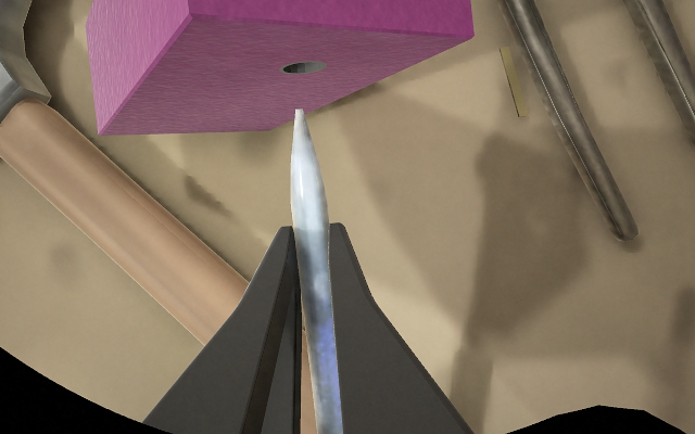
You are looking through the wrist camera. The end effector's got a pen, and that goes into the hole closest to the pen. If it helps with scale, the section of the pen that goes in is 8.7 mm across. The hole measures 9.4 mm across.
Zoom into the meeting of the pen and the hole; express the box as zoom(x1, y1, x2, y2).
zoom(210, 0, 440, 230)
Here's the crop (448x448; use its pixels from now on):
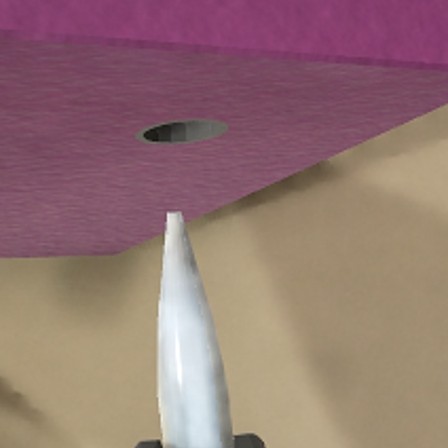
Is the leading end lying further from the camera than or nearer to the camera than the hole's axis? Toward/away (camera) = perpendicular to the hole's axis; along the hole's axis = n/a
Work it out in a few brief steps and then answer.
Leading end at (174, 212), hole at (181, 132)
Gap along the axis ≈ 9.9 mm
Pushed straight in, it lands at (164, 129)
Its miss has a component of 4.4 px nearer to the camera
Scale that way ≈ 2.15 px/mm
Offset = 4.4 / 2.15 = 2.0 mm
Final answer: nearer
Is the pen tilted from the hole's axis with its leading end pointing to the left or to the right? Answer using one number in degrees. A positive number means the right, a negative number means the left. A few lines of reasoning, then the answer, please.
Leading end at (174, 212)
20 mm back along its center line: (191, 374)
If it were straight, that would be at (193, 379)
The difference has a component of 1.6 px to the left
At about 8.23 px/mm, that's 1.6 / 8.23 = 0.2 mm
Its back end leans asin(0.2 / 20) = 1° that way, so its leading end points to the right
Final answer: 1
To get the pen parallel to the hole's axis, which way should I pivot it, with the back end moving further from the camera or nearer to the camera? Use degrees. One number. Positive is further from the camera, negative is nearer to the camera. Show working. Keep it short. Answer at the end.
If it were straight, the pen would be seen about 80° from end-on
It's seen about 95° from end-on
Its back end leans 95 - 80 = 15° further from the camera, so its leading end points nearer to the camera
Final answer: -15
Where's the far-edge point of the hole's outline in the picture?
(182, 142)
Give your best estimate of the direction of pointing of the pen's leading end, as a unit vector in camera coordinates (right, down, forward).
[-0.08, -0.96, -0.28]
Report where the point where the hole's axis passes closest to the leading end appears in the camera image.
(191, 213)
